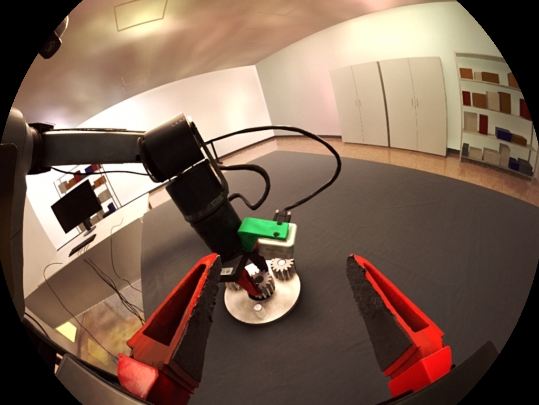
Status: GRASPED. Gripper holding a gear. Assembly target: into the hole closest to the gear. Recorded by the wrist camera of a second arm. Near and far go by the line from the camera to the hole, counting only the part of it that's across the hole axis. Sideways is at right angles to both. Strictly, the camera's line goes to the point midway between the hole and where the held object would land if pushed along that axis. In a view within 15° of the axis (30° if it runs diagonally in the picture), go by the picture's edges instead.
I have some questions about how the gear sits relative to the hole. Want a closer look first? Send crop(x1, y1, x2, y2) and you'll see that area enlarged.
crop(220, 230, 320, 330)
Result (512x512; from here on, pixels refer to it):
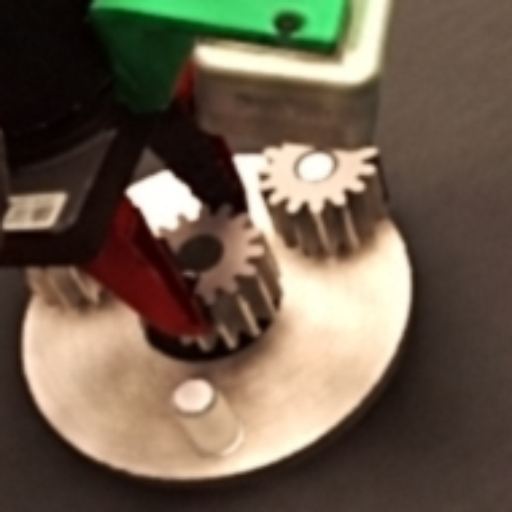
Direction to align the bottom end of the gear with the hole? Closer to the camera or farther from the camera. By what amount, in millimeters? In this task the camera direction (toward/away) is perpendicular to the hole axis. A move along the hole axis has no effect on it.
Farther, 8 mm
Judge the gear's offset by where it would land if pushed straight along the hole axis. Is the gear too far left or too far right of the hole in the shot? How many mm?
Right, 5 mm
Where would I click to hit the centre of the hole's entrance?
[208, 300]
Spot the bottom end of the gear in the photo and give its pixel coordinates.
[222, 297]
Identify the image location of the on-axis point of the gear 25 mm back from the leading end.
[200, 254]
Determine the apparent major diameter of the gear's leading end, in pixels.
127 px
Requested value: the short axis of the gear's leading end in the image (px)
98 px
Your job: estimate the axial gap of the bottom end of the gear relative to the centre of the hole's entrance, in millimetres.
8 mm
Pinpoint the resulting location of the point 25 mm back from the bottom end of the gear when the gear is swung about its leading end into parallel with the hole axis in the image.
[200, 253]
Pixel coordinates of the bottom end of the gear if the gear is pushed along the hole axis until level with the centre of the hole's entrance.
[228, 310]
